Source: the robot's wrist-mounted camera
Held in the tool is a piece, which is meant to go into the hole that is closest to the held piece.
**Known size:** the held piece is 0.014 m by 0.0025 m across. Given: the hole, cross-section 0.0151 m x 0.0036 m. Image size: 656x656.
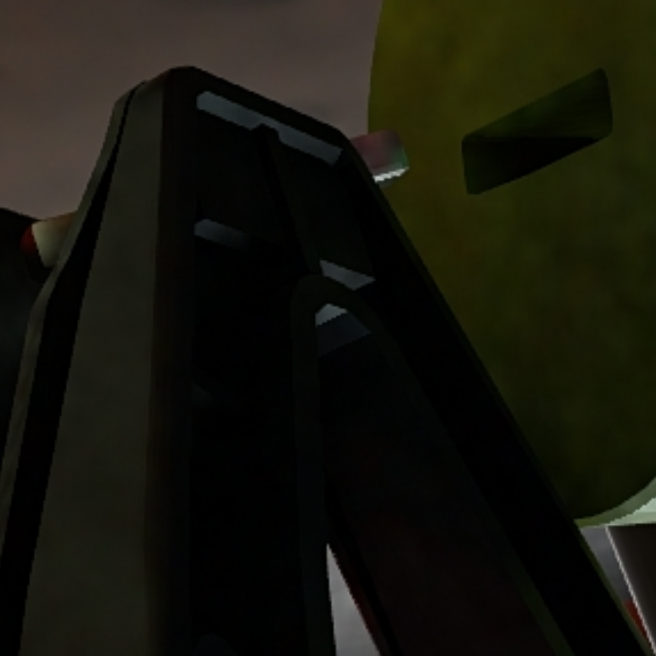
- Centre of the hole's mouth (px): [532, 137]
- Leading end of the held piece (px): [396, 155]
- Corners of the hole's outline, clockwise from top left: [460, 137], [605, 65], [615, 136], [467, 201]
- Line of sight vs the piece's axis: 65°
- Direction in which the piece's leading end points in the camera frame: [0.88, -0.19, 0.43]
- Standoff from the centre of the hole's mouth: 7.2 mm
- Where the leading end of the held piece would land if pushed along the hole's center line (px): [515, 157]
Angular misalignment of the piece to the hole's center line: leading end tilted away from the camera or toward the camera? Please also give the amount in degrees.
1° toward
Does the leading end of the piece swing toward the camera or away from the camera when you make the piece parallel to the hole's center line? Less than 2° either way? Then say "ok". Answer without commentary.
ok
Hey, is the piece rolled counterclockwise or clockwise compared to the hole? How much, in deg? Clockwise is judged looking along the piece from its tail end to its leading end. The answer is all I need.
6° counterclockwise
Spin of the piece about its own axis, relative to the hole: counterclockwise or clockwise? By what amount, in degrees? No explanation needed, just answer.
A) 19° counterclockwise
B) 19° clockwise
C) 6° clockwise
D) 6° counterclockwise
D
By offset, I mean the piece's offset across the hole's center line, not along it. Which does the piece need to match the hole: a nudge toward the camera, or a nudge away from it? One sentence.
It needs a nudge toward the camera.
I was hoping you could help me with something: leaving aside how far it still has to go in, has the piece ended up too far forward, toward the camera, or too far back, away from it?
back
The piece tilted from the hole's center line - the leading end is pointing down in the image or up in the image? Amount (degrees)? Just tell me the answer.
14° up
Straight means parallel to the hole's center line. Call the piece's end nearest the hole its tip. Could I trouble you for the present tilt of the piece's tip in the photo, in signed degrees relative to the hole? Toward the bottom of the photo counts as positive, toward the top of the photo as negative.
-14°
